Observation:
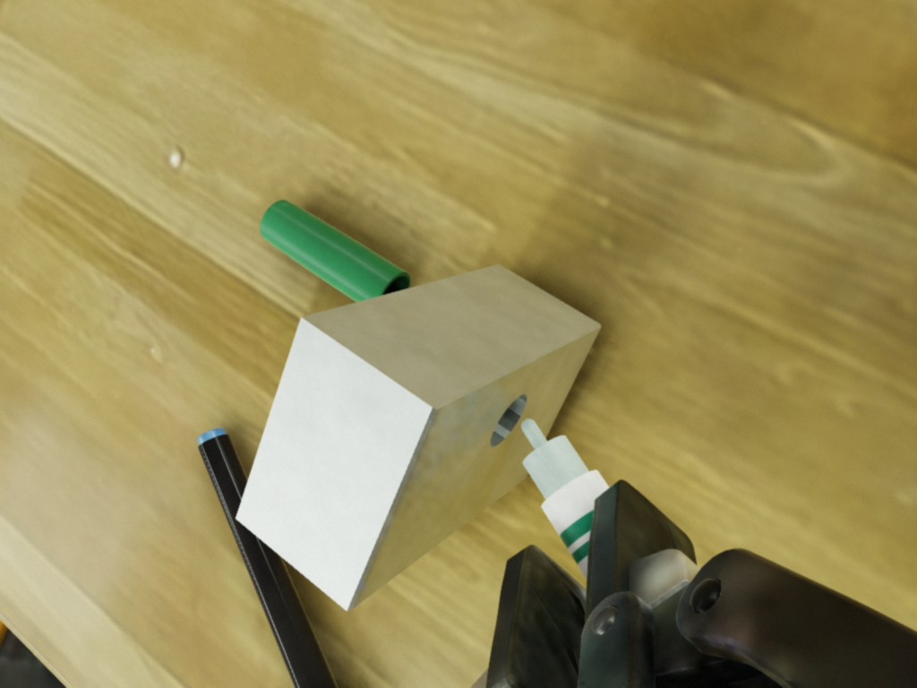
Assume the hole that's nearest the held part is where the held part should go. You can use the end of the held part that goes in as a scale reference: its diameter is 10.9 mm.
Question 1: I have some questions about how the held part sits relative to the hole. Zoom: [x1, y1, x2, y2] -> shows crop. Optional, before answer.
[460, 350, 660, 550]
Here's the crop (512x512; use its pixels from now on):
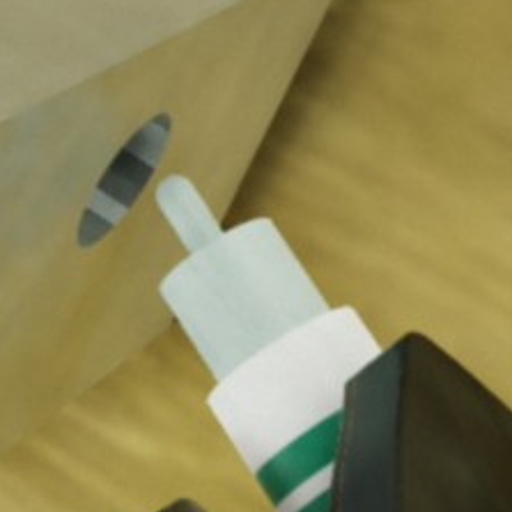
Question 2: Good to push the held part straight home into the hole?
Not yet. Tilt the held part's tail end 22.8° toward the top of the picture, pivoting on its leading end. Shift the held part 2 mm toward the bottom of the picture. Then slide it straight in.
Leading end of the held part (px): (164, 178)
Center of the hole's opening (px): (124, 180)
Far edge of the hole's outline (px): (141, 191)
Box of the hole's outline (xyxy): [77, 113, 170, 247]
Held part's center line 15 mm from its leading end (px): (261, 327)
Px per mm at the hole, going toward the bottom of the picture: 11.7
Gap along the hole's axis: 3 mm
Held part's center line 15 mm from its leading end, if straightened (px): (312, 276)
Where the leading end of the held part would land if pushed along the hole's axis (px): (137, 160)
